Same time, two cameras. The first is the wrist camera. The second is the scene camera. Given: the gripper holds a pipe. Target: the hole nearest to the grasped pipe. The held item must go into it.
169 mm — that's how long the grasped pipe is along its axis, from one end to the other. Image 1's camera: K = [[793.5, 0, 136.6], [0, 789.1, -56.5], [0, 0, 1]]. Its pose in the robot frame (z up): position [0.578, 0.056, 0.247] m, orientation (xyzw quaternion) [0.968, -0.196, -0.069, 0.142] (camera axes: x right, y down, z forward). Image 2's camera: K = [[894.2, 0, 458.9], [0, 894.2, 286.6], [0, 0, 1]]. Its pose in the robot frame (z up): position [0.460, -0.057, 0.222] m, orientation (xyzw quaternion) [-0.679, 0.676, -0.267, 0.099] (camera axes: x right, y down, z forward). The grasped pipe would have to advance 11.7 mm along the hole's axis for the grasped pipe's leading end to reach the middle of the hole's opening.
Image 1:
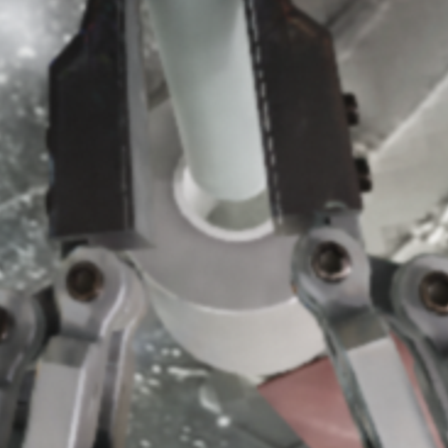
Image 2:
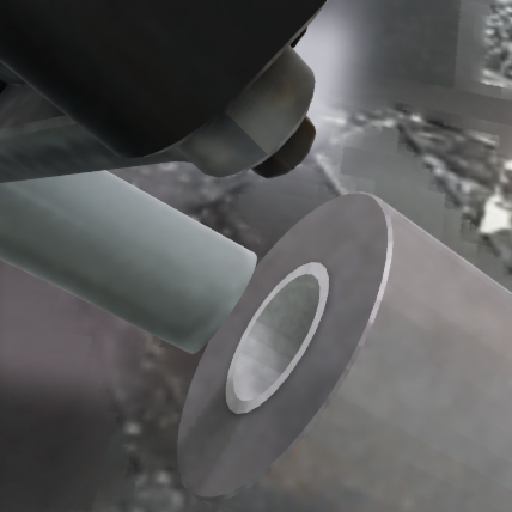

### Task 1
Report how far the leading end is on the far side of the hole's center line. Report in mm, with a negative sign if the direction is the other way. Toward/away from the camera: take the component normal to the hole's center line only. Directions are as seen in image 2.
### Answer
-0.7
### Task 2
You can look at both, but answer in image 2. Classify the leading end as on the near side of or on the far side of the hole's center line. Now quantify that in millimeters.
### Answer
near side, 0.7 mm
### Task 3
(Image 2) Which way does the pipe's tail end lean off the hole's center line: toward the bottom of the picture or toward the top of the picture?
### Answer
down
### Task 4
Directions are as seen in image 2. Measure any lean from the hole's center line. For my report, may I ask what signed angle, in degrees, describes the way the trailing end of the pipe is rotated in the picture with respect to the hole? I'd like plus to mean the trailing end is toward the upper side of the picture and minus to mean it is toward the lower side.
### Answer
-2°
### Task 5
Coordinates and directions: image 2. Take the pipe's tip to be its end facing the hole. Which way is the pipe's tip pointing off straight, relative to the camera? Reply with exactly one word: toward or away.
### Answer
toward
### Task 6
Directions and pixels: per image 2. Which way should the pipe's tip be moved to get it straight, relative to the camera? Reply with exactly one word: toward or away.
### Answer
away
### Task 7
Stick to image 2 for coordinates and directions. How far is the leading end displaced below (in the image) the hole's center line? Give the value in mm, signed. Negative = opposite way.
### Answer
-0.5
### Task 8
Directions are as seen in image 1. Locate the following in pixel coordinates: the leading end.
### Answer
(230, 165)
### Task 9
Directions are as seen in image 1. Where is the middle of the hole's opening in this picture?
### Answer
(233, 183)
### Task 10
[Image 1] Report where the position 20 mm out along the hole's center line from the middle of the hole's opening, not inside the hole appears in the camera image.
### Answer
(226, 146)
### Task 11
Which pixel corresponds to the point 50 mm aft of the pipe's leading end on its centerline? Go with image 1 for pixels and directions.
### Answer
(205, 38)
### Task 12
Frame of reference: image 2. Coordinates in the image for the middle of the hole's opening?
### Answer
(275, 335)
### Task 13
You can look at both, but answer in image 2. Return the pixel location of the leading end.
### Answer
(226, 304)
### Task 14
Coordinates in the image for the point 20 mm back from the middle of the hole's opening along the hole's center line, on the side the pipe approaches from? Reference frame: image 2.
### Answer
(184, 284)
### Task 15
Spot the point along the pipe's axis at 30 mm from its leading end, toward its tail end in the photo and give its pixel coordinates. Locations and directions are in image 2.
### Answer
(69, 224)
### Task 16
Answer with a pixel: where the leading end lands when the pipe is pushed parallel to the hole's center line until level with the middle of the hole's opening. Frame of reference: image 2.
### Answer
(278, 334)
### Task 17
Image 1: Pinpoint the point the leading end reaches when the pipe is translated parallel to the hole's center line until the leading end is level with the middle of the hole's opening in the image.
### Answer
(234, 186)
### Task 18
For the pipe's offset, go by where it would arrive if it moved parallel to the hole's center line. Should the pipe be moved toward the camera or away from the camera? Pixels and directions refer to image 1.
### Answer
away from the camera
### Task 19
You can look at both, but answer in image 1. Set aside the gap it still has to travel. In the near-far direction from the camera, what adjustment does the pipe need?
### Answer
Move it farther from the camera.
